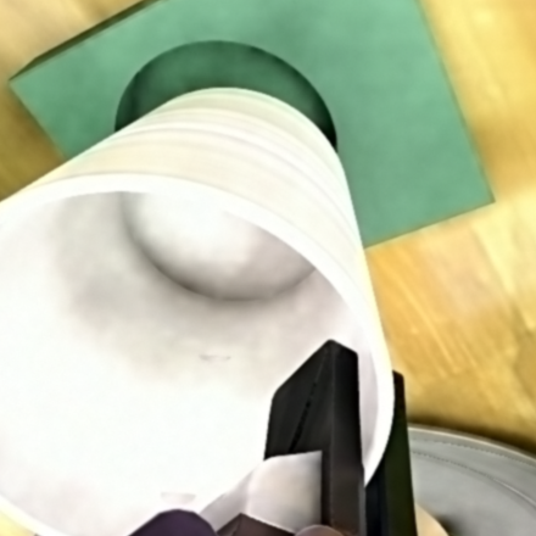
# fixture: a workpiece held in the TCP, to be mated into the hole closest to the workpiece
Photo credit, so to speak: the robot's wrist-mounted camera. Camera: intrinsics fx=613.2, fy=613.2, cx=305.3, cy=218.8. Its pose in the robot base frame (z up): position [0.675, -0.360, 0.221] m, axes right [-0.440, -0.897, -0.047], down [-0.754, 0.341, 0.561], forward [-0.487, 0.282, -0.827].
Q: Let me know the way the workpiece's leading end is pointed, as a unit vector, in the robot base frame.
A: [-0.16, 0.09, -0.98]

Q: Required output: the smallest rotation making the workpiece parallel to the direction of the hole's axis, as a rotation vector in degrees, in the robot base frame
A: [-5, -9, 0]

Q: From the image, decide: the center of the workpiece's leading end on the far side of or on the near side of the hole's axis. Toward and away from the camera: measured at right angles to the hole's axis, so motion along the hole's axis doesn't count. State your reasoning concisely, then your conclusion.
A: Leading end at x=232, y=203, hole at x=226, y=151
Gap along the axis ≈ 23.3 mm
Pushed straight in, it lands at x=243, y=162
Its miss has a component of 5.8 px to the far side
Scale that way ≈ 2.85 px/mm
Offset = 5.8 / 2.85 = 2.0 mm
Answer: Far side

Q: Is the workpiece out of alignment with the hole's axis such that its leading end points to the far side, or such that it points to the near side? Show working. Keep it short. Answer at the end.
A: If it were straight, the workpiece would be seen about 34° from end-on
It's seen about 23° from end-on
Its back end leans 34 - 23 = 11° to the near side, so its leading end points to the far side
Answer: Far side

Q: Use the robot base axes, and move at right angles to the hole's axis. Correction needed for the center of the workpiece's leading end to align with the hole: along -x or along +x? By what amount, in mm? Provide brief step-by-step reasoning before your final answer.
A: Move right ≈ -6.0 mm, along [-0.70, -0.72, 0.00]
Move to the far side ≈ -2.0 mm, along [-0.72, 0.70, 0.00]
x: -6.0 × -0.7 + -2.0 × -0.72 = 5.6 mm
Answer: 5.6 mm +x
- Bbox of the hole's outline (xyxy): [115, 41, 336, 240]
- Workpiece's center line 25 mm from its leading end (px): x=217, y=242
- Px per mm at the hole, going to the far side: 2.9
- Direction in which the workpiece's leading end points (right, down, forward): [0.03, -0.39, 0.92]
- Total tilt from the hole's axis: 11 degrees
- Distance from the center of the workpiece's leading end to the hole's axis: 6.4 mm
